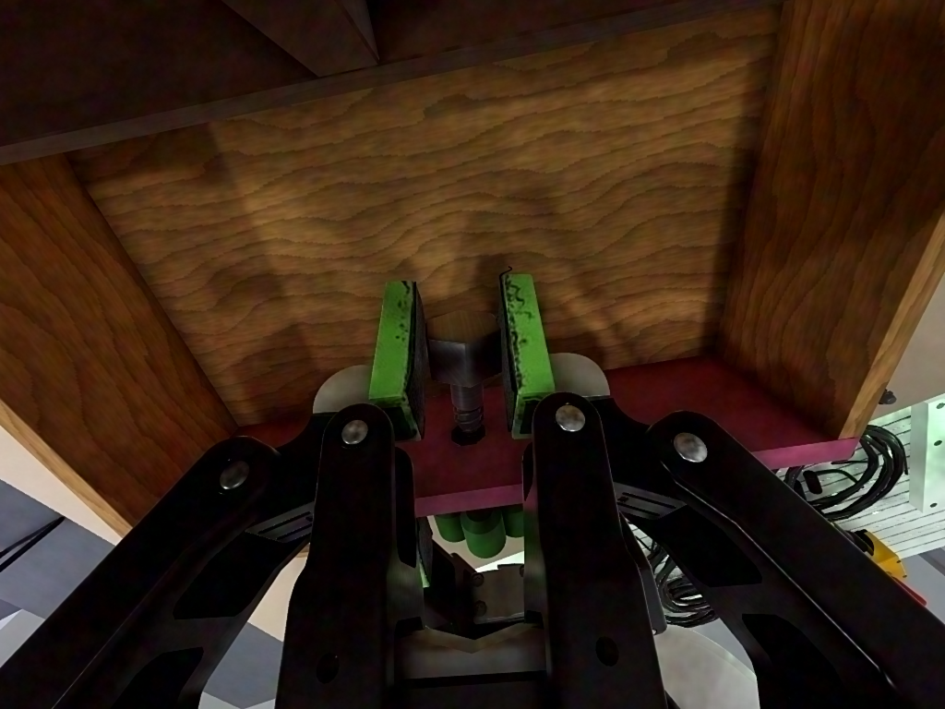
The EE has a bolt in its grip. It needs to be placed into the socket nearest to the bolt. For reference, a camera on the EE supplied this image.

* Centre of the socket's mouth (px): [467, 431]
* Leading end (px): [470, 428]
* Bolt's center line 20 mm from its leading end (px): [466, 376]
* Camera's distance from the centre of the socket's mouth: 11.3 cm
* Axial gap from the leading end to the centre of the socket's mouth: 2 mm
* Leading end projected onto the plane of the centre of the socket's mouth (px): [471, 433]
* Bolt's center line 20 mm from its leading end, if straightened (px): [458, 376]
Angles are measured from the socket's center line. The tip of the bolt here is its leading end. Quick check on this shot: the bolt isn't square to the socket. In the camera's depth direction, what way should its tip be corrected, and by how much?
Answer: Toward the camera, 2°
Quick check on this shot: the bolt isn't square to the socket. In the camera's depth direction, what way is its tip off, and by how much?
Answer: Away from the camera, 2°
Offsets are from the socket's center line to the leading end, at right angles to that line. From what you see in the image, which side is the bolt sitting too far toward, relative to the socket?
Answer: The right
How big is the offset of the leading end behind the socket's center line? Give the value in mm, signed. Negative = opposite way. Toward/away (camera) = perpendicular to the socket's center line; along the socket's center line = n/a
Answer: -2
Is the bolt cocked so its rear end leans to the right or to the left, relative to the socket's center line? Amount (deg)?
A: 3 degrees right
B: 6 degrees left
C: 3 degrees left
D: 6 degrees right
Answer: D
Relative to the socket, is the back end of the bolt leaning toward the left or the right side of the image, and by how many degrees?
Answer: Toward the right side, 6 degrees
